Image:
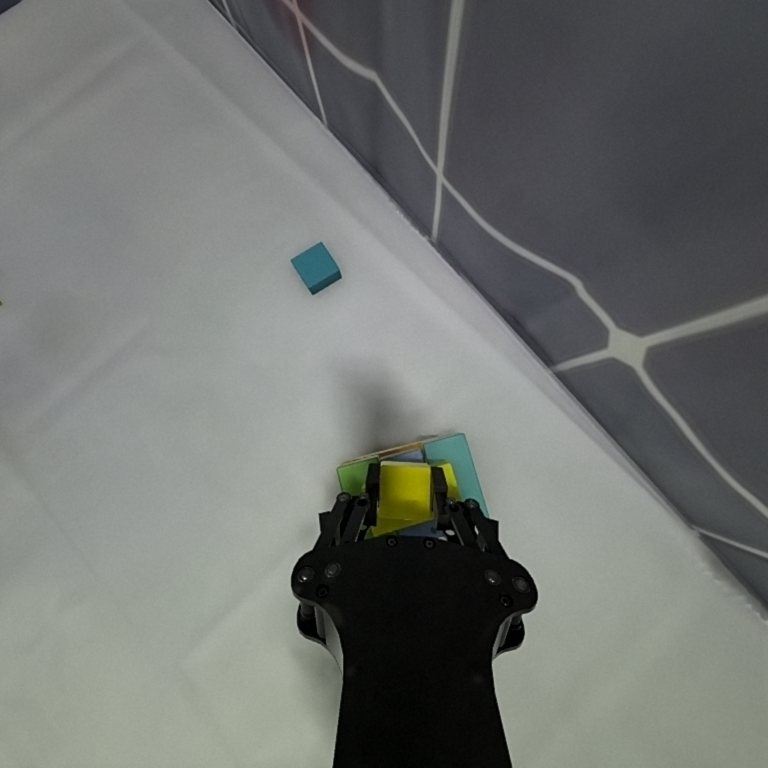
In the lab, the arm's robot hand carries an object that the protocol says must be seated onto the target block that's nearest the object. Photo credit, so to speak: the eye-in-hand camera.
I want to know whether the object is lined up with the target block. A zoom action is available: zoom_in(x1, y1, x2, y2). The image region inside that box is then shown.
zoom_in(280, 390, 480, 590)
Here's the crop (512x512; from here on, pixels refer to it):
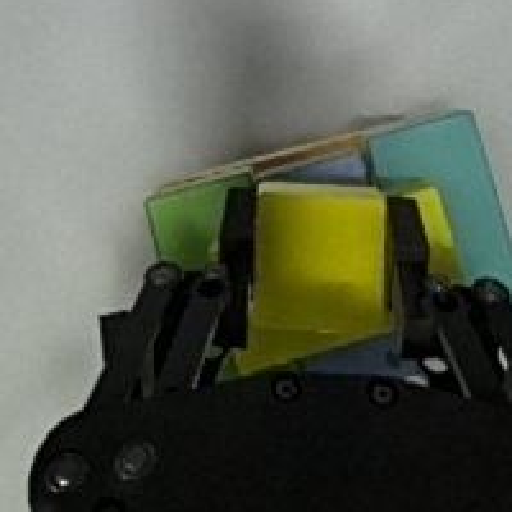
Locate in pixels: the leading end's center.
[316, 247]
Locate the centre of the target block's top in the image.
[339, 279]
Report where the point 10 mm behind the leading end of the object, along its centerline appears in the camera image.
[318, 258]
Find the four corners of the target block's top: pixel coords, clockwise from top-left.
[206, 251], [436, 185], [474, 308], [239, 376]
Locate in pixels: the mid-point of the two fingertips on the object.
[320, 230]
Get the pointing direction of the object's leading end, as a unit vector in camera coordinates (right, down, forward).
[0.02, 0.09, 1.00]
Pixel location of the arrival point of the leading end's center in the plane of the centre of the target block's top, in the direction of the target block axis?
[316, 244]
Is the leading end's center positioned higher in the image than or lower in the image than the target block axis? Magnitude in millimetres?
Higher, 8.4 mm
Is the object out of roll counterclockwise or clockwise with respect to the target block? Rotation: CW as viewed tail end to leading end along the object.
Clockwise
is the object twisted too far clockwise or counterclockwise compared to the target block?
clockwise
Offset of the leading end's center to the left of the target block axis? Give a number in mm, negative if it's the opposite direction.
5.7
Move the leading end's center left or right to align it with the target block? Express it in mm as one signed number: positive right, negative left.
5.7
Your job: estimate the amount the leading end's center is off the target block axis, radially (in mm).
10.1 mm
